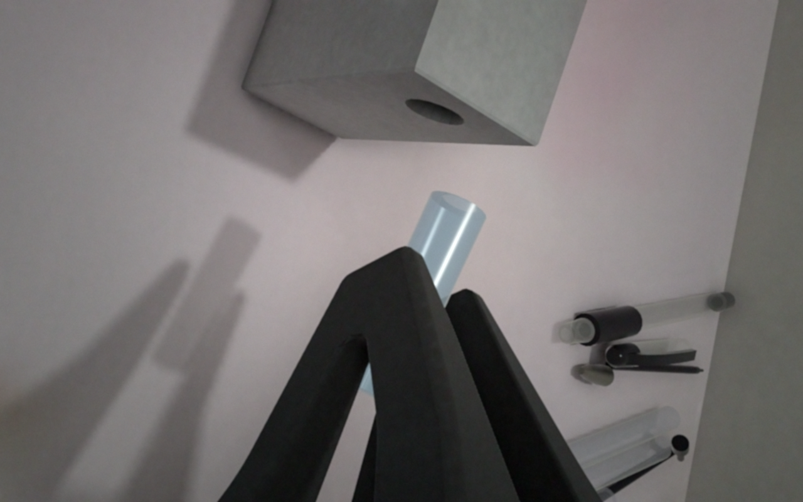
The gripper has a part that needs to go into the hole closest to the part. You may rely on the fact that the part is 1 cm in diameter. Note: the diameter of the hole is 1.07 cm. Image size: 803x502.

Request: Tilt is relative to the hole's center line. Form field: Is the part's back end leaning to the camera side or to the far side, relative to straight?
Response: The back end leans 8° to the camera side.
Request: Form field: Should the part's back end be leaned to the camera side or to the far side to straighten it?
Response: The back end should be leaned 8° to the far side.
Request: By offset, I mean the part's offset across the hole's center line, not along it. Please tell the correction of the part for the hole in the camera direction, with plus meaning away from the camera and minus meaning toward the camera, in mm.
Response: +2.5 mm
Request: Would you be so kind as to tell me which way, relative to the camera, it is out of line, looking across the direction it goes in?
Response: Toward the camera
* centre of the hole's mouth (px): (434, 112)
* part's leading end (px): (459, 203)
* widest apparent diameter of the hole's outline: 62 px
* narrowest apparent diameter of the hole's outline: 17 px
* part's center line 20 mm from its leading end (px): (408, 313)
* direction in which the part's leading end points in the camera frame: [0.42, -0.89, 0.20]
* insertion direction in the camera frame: [0.33, -0.94, 0.06]
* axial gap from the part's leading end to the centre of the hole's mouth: 13.6 mm
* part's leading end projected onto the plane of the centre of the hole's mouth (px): (486, 125)
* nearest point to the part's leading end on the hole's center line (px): (408, 188)
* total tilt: 10 deg
